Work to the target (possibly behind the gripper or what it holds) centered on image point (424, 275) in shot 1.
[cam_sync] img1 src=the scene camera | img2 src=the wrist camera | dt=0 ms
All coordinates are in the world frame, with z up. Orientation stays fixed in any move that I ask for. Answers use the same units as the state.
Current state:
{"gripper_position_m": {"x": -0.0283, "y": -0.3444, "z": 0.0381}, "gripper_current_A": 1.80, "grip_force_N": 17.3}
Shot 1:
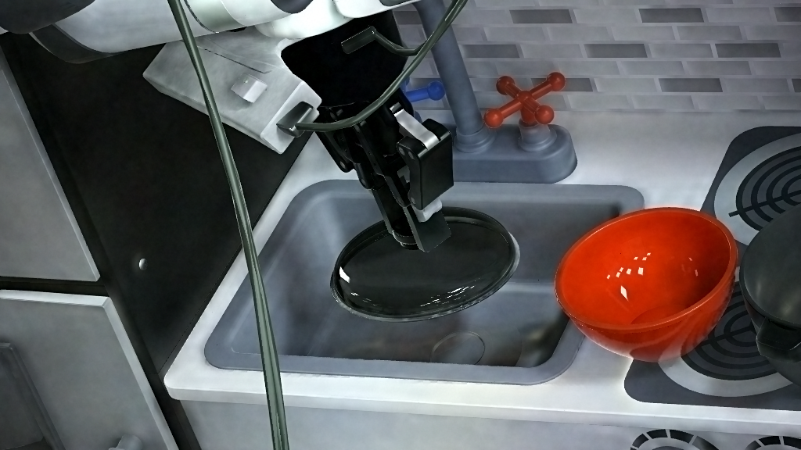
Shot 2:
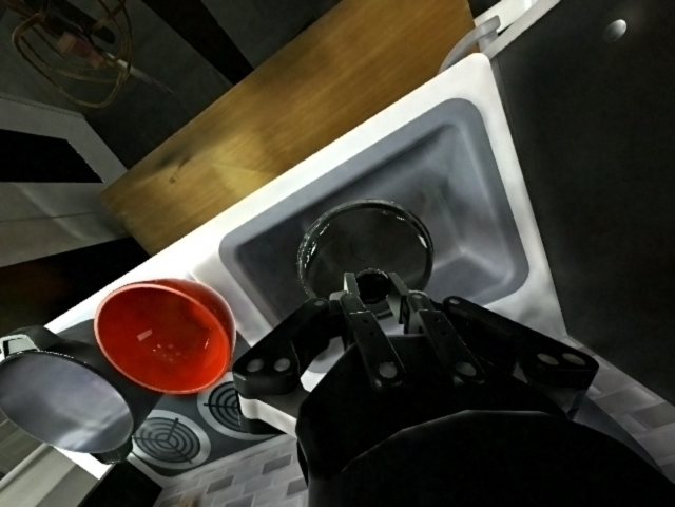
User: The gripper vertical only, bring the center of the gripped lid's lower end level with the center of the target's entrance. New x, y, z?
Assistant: {"x": -0.0283, "y": -0.3444, "z": 0.0267}

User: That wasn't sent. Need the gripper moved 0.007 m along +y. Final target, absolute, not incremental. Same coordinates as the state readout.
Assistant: {"x": -0.0283, "y": -0.3374, "z": 0.0381}
